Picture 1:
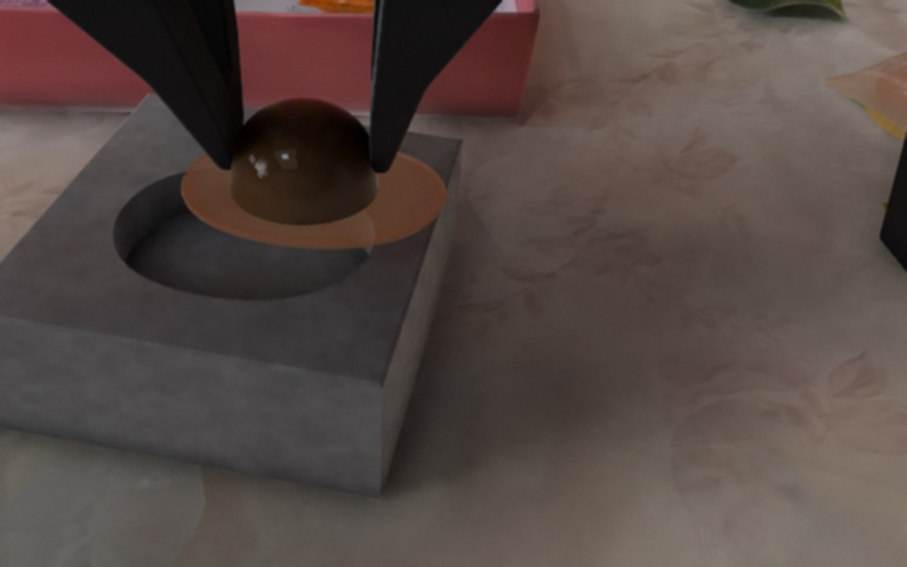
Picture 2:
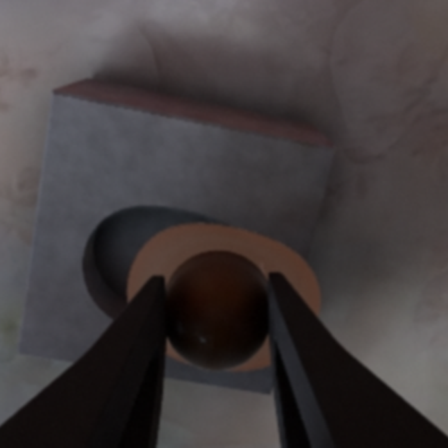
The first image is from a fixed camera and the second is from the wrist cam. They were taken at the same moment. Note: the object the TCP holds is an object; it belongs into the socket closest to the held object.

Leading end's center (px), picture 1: (315, 187)
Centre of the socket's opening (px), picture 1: (246, 227)
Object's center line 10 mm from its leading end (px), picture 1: (313, 140)
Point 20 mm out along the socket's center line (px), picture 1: (236, 139)
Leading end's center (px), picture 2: (224, 294)
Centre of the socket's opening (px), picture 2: (174, 272)
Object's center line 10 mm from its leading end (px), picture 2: (224, 316)
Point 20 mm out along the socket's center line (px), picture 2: (165, 317)
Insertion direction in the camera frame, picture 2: [-0.03, -0.21, 0.98]
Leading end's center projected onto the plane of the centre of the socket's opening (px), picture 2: (224, 273)
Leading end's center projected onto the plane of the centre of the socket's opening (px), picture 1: (317, 230)

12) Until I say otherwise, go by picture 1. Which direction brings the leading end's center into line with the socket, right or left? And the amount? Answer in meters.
0.0137 m left

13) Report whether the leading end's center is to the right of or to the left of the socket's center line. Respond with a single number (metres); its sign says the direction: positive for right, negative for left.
0.0137

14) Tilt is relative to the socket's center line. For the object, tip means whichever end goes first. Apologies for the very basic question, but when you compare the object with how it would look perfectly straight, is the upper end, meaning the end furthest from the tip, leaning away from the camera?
Yes

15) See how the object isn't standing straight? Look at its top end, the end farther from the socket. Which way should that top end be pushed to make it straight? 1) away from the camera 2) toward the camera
2

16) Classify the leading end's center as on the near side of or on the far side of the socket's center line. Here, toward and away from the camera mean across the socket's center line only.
Near side

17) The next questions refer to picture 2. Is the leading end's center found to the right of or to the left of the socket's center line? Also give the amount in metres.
0.0139 m right

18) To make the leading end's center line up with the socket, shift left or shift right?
Left

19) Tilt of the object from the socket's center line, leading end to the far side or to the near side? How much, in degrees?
4° to the far side

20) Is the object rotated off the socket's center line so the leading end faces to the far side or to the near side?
Far side
